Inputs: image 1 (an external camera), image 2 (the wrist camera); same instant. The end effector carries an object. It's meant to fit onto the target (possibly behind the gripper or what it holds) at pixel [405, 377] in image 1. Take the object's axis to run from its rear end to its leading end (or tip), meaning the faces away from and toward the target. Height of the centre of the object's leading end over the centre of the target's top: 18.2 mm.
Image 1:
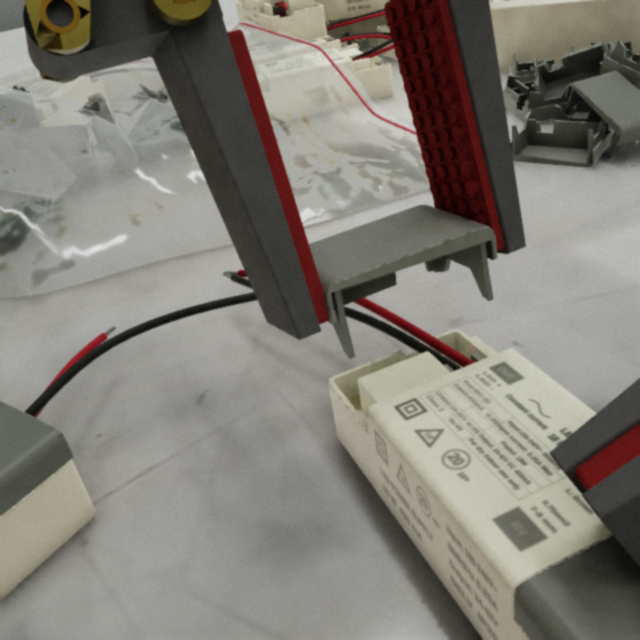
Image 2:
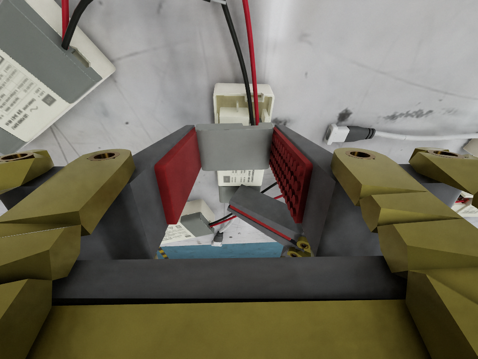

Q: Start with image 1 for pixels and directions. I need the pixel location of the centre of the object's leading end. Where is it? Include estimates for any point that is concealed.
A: (398, 311)
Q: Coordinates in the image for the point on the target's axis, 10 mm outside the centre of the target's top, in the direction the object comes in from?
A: (401, 342)
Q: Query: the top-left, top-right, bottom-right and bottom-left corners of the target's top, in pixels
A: (355, 378), (428, 349), (457, 376), (380, 407)
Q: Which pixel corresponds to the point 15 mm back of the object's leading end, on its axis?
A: (387, 249)
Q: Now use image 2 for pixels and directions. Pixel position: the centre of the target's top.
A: (234, 125)
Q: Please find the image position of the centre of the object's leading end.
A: (234, 139)
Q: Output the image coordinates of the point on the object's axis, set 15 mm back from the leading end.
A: (235, 151)
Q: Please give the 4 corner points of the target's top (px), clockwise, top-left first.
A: (218, 116), (249, 116), (248, 133), (219, 133)
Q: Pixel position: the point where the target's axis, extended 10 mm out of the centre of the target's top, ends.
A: (234, 133)
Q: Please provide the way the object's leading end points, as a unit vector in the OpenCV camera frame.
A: [-0.03, -0.62, 0.79]
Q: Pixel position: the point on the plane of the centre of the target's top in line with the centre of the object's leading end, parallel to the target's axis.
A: (234, 124)
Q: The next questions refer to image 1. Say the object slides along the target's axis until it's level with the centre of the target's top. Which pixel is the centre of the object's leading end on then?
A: (404, 376)
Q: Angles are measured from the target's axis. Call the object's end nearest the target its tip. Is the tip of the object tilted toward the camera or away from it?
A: toward
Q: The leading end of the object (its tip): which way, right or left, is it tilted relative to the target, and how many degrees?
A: Right, 3.5°
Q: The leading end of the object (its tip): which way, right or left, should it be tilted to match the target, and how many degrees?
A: Left, 3.5°
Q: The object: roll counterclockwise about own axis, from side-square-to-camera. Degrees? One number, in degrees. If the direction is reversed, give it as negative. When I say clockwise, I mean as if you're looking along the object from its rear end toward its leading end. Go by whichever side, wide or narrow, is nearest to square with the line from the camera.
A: 26.2
